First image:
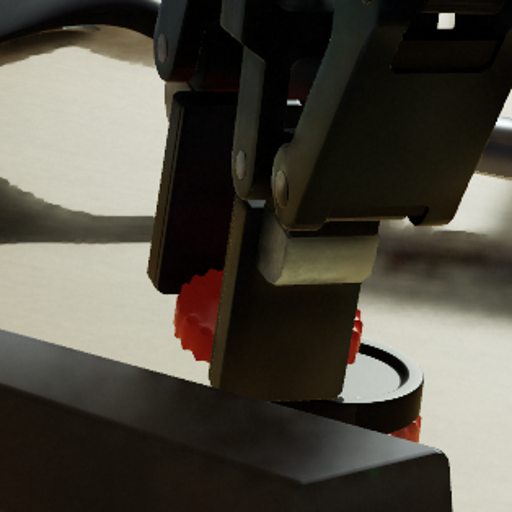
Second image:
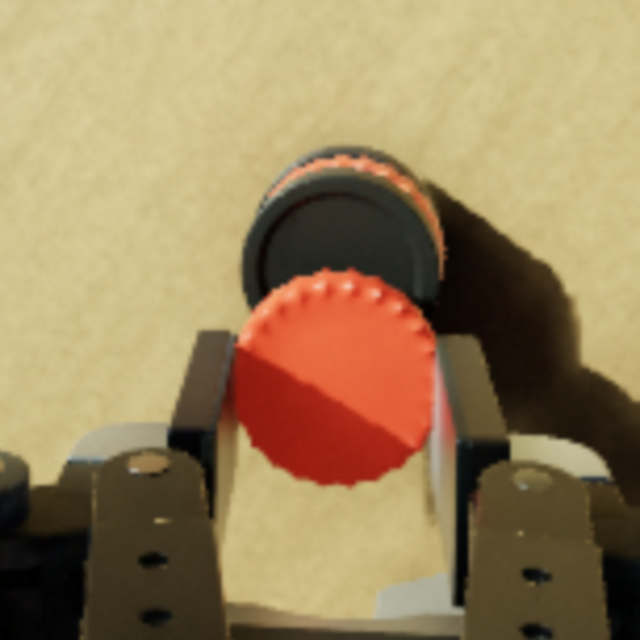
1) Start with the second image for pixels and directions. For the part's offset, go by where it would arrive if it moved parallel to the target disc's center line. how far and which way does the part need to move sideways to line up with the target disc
4.1 mm left
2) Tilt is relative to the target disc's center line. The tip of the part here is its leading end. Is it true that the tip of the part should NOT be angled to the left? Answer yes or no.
yes
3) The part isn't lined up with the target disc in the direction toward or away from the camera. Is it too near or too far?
Too far
